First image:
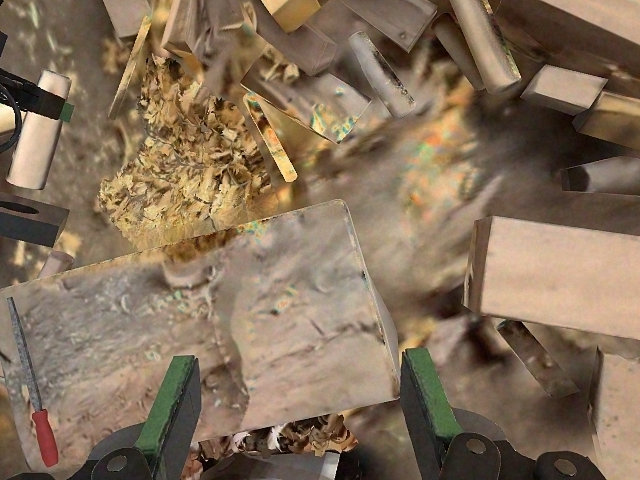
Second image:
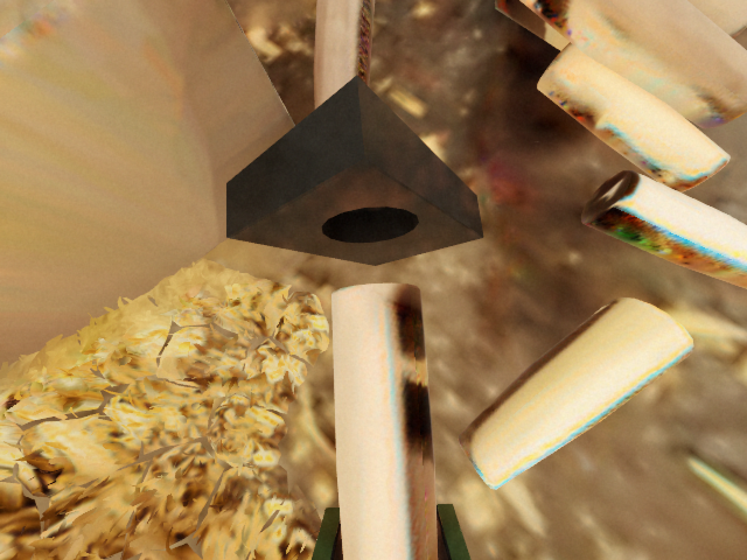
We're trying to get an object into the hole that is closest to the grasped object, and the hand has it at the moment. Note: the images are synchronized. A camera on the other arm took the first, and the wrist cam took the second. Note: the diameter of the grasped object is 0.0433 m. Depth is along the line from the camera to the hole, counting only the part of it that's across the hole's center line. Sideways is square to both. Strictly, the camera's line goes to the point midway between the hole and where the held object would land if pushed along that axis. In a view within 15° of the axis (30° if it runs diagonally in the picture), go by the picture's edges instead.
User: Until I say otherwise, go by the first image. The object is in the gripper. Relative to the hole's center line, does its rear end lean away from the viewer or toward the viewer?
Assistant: Toward
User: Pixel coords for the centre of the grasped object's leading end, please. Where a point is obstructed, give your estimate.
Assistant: (25, 184)
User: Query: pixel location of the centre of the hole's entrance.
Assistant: (17, 207)
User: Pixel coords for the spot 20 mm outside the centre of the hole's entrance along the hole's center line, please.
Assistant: (22, 193)
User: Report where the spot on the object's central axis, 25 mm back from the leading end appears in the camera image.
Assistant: (30, 166)
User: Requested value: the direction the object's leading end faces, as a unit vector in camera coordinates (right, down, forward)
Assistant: [-0.37, 0.92, 0.13]
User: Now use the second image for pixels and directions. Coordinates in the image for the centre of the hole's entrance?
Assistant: (370, 227)
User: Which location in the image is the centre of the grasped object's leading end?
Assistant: (375, 291)
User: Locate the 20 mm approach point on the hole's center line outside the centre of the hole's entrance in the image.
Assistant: (374, 266)
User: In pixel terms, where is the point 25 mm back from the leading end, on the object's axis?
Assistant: (379, 343)
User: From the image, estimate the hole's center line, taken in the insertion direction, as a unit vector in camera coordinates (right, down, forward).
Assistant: [-0.09, -0.98, 0.17]
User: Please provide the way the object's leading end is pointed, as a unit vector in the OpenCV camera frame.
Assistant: [-0.06, -0.98, 0.19]
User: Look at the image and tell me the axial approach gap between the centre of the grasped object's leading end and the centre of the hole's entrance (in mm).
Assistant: 32
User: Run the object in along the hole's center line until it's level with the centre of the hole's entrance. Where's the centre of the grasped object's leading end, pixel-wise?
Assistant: (369, 228)
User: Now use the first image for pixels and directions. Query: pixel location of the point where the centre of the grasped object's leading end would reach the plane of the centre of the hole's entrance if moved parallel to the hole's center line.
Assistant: (18, 207)
